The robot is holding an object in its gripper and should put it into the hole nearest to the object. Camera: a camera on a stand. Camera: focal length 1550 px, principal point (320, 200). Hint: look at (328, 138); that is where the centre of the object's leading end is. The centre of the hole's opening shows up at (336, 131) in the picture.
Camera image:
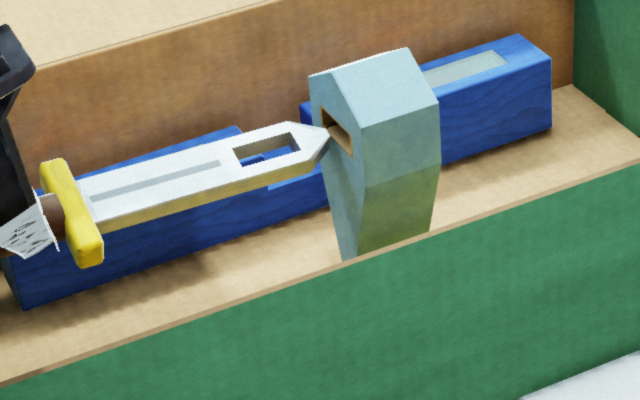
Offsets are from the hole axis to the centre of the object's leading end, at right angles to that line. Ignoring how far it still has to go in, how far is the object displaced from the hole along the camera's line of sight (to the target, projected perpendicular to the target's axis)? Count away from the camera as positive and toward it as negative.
+7 mm
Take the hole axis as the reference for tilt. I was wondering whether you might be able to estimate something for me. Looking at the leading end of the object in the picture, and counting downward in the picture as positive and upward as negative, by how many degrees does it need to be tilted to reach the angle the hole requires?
-2°
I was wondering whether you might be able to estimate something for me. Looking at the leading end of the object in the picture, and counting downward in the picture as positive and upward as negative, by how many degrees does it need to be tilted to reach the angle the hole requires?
-2°
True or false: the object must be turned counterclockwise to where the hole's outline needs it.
True
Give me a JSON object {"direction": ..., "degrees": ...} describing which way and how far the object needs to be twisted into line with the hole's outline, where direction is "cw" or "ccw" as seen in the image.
{"direction": "ccw", "degrees": 18}
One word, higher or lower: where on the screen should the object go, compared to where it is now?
higher
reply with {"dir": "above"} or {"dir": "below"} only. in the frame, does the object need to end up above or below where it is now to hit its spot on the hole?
{"dir": "above"}
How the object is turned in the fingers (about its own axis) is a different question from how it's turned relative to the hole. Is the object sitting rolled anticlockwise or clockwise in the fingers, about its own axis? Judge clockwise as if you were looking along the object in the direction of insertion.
Clockwise
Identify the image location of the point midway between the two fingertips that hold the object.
(26, 228)
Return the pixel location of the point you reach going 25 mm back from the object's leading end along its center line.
(261, 157)
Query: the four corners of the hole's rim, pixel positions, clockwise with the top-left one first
(321, 107), (349, 135), (351, 155), (323, 127)
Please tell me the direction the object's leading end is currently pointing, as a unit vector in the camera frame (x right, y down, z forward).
[0.90, -0.27, 0.33]
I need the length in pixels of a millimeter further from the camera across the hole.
1.0
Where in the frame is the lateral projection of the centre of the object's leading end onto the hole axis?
(333, 132)
